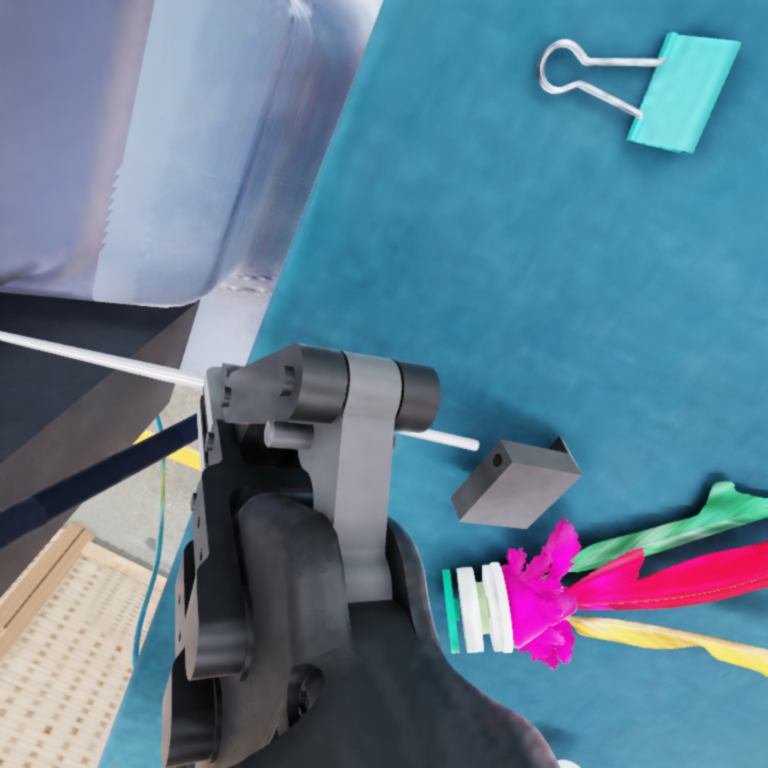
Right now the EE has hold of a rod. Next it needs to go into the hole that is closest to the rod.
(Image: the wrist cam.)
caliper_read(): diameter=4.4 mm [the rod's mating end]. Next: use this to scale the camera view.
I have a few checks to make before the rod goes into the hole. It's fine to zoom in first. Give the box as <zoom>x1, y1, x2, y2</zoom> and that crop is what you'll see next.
<zoom>410, 390, 530, 510</zoom>
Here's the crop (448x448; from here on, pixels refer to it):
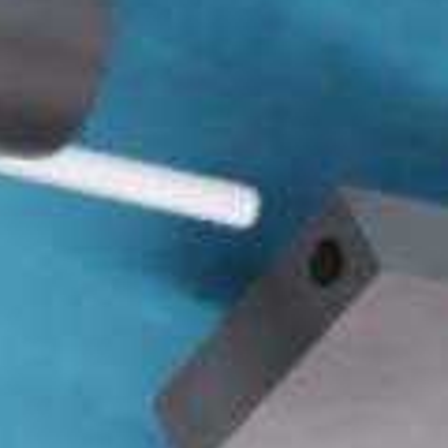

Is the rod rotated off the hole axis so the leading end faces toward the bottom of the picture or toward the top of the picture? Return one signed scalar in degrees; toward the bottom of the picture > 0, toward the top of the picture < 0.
+2

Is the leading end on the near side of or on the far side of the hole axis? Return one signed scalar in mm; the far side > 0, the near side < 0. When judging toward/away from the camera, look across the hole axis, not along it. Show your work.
Leading end at (250,208), hole at (326,262)
Gap along the axis ≈ 5.9 mm
Pushed straight in, it lands at (292,217)
Its miss has a component of 40.6 px to the far side
Scale that way ≈ 6.22 px/mm
Offset = 40.6 / 6.22 = 6.5 mm
So: +6.5

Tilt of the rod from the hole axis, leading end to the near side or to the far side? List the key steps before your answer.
If it were straight, the rod would be seen about 51° from end-on
It's seen about 62° from end-on
Its back end leans 62 - 51 = 11° to the far side, so its leading end points to the near side
So: near side

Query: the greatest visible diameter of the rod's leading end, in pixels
41

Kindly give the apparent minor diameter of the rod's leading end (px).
19

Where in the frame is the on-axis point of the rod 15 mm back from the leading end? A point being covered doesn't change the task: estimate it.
(125,179)

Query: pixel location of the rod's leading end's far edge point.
(241,207)

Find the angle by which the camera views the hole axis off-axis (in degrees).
49

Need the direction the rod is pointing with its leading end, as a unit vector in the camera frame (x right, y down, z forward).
[0.93, 0.24, 0.28]
